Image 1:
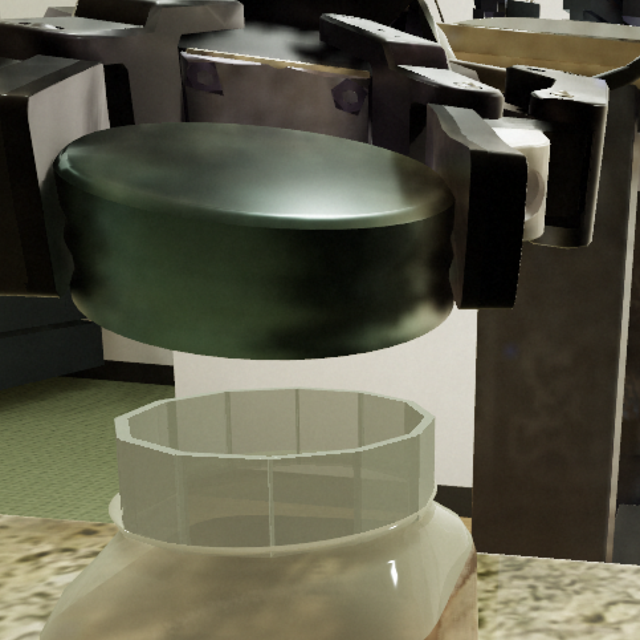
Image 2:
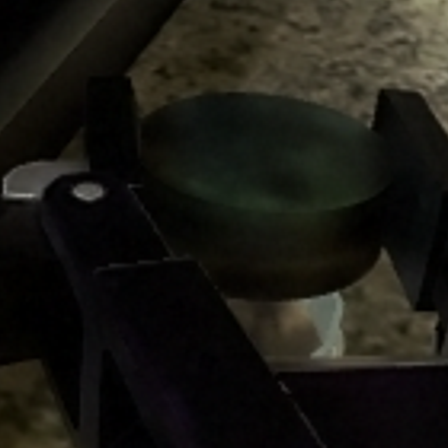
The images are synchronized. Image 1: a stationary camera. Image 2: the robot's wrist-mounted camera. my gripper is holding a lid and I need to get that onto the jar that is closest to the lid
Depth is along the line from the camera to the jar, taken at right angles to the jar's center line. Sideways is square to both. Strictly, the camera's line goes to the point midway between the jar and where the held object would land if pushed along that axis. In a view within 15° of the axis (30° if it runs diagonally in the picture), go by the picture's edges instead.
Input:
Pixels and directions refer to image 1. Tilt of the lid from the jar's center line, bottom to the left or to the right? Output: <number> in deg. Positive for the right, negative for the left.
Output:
1
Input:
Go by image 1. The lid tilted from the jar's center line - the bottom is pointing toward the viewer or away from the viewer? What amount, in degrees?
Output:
away, 15°
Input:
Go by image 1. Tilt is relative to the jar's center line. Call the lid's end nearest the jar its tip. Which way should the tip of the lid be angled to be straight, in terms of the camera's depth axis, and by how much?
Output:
Toward the camera, 15°
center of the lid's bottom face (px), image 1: (280, 287)
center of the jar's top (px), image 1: (285, 417)
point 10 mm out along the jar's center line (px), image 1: (284, 345)
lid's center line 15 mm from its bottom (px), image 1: (276, 174)
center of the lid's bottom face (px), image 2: (252, 227)
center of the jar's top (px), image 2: (237, 297)
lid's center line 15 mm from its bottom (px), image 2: (262, 147)
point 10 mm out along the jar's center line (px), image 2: (244, 260)
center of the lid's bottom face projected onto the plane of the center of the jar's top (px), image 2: (238, 296)
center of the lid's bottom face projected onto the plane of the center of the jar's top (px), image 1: (284, 417)
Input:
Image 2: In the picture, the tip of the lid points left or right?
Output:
right
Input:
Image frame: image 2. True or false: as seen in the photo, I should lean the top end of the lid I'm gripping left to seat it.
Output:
False
